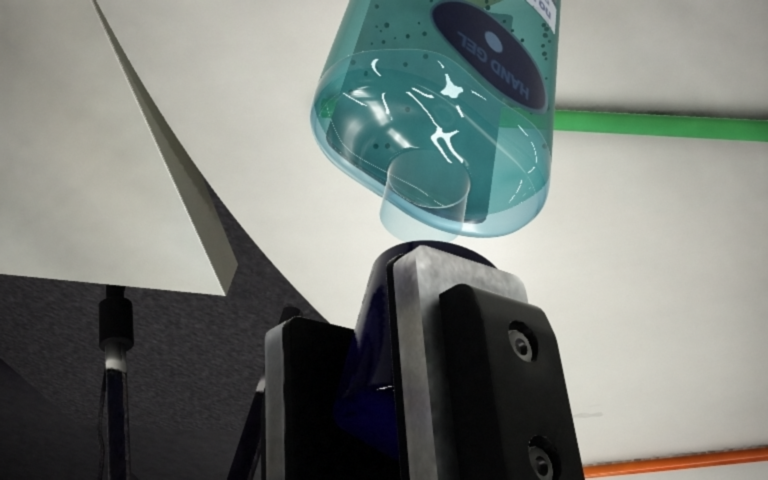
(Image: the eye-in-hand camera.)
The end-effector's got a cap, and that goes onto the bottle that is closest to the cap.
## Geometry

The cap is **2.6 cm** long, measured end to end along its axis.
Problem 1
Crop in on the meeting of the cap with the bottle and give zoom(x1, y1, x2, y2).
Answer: zoom(280, 50, 610, 380)
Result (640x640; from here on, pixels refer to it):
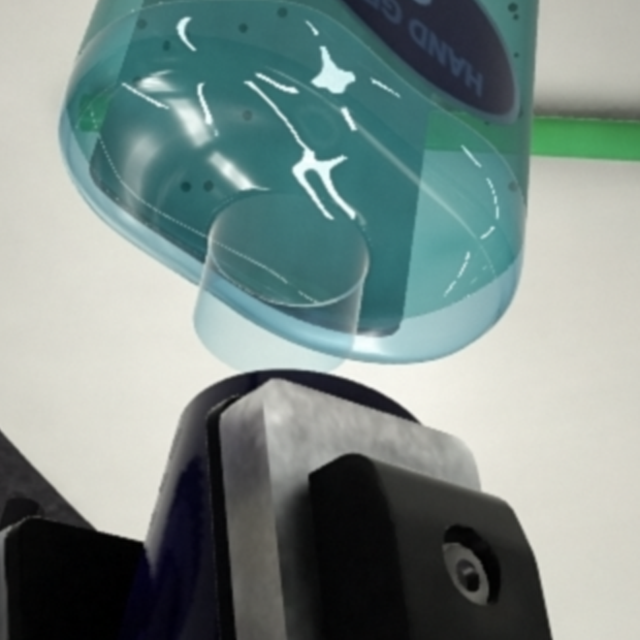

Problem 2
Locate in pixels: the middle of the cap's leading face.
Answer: [307, 454]

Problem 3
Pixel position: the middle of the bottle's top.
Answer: [291, 249]

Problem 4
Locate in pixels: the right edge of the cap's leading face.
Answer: [439, 481]

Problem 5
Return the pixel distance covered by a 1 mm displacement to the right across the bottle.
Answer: 10.5

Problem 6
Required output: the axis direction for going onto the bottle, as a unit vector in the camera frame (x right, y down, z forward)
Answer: [0.18, -0.76, 0.62]

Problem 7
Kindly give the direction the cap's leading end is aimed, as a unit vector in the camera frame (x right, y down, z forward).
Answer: [0.19, -0.75, 0.63]

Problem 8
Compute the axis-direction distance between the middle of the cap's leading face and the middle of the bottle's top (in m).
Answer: 0.0249 m

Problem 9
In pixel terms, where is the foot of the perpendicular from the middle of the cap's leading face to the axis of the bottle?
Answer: [249, 458]

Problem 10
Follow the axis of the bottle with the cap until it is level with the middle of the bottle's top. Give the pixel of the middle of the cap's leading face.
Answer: [344, 242]

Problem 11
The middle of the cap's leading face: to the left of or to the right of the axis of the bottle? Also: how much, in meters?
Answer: right, 0.0048 m

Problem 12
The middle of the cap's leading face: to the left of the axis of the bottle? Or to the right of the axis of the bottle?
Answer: right

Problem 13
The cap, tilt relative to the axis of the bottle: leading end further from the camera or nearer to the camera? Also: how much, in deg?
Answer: further, 1 degree

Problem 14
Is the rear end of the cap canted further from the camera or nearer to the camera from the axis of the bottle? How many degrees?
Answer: nearer, 1 degree

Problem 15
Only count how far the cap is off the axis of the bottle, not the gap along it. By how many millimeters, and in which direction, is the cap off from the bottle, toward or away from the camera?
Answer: 2.2 mm toward the camera

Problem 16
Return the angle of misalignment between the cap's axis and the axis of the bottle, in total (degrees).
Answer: 1 degree
